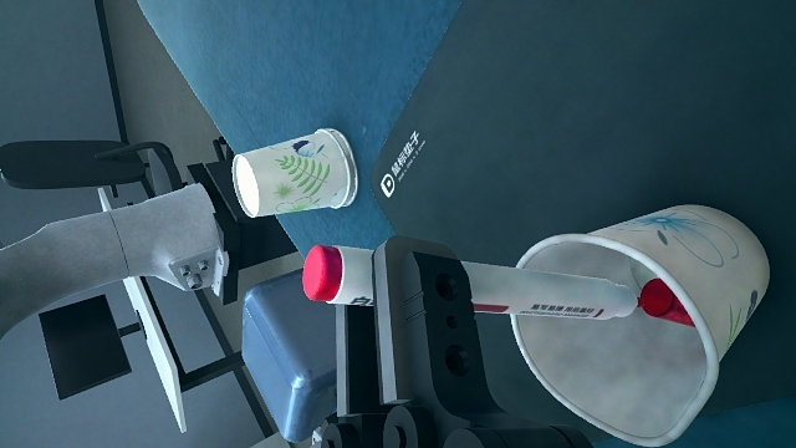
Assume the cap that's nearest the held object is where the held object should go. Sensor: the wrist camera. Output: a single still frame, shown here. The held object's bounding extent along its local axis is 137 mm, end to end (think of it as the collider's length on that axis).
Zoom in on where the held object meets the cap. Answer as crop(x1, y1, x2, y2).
crop(540, 210, 690, 360)
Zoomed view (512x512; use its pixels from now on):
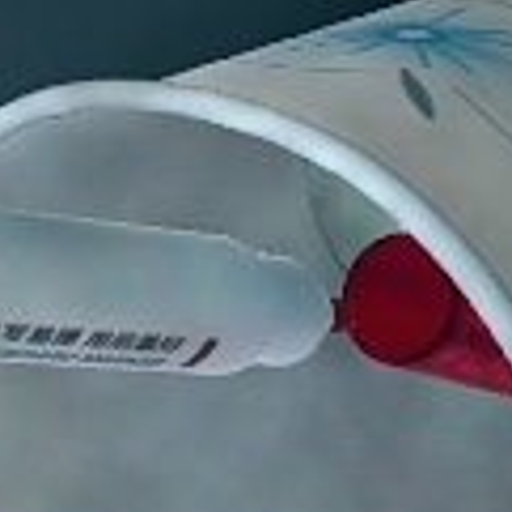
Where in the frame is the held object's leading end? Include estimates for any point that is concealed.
(343, 316)
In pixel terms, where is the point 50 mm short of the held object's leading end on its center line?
(53, 288)
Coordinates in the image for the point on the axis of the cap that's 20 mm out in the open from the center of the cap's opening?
(268, 263)
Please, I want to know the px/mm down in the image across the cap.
8.7
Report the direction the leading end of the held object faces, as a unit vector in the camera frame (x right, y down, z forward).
[0.84, 0.14, 0.52]
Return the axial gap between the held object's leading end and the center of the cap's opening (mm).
7.3 mm
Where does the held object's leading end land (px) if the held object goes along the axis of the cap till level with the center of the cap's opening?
(389, 328)
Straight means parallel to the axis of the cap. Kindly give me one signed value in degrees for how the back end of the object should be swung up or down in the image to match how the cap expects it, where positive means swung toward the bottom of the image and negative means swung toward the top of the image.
-5°
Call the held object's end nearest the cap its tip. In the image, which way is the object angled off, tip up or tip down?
Tip up
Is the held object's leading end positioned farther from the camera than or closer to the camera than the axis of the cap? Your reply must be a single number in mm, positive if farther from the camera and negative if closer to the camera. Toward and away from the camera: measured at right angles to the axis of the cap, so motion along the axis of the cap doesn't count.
0.1
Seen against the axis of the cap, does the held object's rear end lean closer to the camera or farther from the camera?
closer
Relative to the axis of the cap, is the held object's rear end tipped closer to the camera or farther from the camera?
closer
